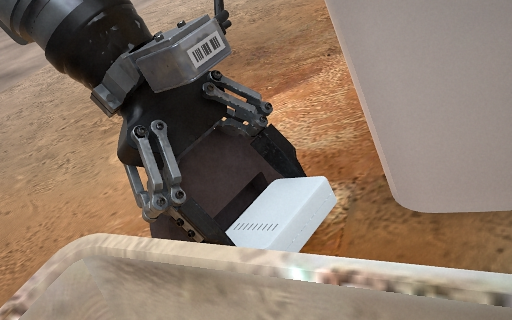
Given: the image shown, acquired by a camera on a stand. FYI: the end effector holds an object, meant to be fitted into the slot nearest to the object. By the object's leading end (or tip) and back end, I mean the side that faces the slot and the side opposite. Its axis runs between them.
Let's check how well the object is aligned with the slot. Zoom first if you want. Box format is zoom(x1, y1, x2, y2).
zoom(120, 90, 350, 320)
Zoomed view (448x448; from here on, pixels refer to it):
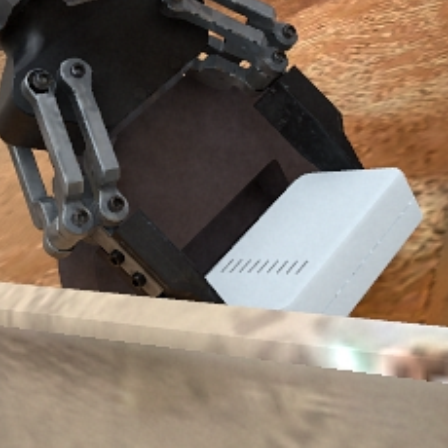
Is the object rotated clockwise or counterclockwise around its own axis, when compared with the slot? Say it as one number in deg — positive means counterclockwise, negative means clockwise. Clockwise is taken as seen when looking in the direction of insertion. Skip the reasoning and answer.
1
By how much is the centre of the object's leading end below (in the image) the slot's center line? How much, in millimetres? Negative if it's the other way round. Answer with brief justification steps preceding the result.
Leading end at [254, 257], slot at [231, 237]
Gap along the axis ≈ 23.9 mm
Pushed straight in, it lands at [211, 258]
Its miss has a component of 20.0 px down in the image
Scale that way ≈ 2.57 px/mm
Offset = 20.0 / 2.57 = 7.8 mm
Answer: 7.8
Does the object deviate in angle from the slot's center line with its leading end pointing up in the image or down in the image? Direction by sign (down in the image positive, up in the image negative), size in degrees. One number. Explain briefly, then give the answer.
Leading end at [254, 257]
50 mm back along its center line: [358, 258]
If it were straight, that would be at [358, 256]
The difference has a component of 1.9 px down in the image
At about 2.98 px/mm, that's 1.9 / 2.98 = 0.6 mm
Its back end leans asin(0.6 / 50) = 1° that way, so its leading end points up in the image
Answer: -1
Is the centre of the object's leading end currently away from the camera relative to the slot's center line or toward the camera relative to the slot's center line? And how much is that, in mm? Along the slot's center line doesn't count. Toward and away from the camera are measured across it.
Toward, 10.4 mm
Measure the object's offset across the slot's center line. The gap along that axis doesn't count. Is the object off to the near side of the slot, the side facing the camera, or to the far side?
near
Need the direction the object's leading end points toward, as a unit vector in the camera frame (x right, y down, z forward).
[-0.71, 0.07, 0.70]
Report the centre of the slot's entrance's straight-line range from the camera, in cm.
42.3 cm
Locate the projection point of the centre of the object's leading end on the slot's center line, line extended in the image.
[274, 236]
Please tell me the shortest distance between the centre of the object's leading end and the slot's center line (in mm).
13.0 mm
